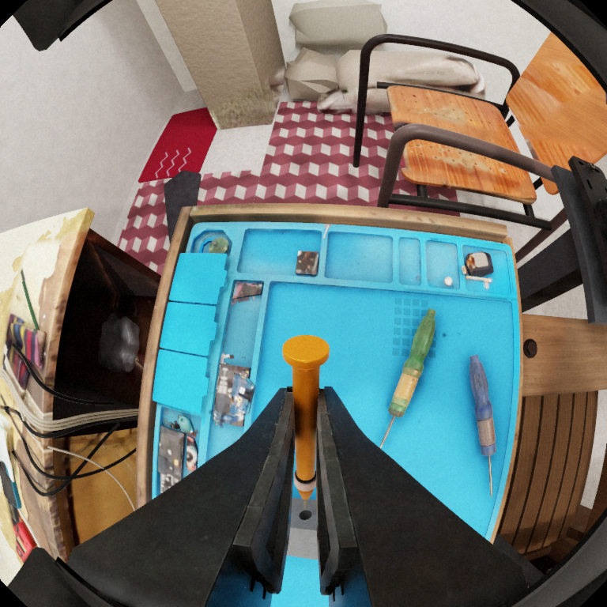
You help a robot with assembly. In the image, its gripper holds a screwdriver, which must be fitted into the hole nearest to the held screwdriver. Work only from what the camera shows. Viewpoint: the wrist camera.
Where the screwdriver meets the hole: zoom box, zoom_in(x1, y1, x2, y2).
zoom_in(240, 470, 340, 570)
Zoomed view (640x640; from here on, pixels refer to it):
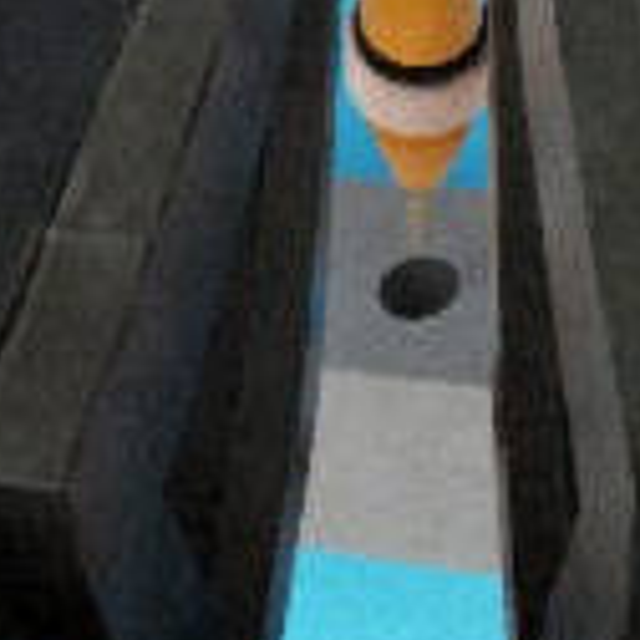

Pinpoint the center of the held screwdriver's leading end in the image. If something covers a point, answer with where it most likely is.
(419, 250)

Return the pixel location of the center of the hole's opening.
(418, 287)

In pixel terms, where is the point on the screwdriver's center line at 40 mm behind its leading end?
(420, 38)

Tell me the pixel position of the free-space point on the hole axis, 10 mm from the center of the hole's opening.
(393, 226)

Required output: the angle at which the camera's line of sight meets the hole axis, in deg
37°

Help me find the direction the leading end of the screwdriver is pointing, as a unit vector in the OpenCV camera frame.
[0.00, 0.90, 0.43]

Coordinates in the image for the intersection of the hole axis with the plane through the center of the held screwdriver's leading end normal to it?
(401, 246)

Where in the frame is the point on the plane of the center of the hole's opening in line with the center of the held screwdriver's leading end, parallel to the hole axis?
(436, 291)

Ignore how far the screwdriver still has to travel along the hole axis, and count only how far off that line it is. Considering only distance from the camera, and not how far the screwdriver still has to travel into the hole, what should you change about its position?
Move it farther from the camera

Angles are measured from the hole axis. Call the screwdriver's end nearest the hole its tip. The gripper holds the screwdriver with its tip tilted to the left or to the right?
The tip is tilted to the left.

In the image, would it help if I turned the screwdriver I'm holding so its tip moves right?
Yes

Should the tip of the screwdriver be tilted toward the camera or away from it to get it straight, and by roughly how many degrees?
Toward the camera, 17°

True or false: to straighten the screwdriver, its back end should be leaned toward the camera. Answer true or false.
false

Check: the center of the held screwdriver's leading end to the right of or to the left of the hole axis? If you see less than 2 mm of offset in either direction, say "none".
none

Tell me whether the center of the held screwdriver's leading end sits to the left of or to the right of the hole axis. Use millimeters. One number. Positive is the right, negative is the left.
1.3

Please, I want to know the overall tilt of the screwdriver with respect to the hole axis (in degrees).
19°
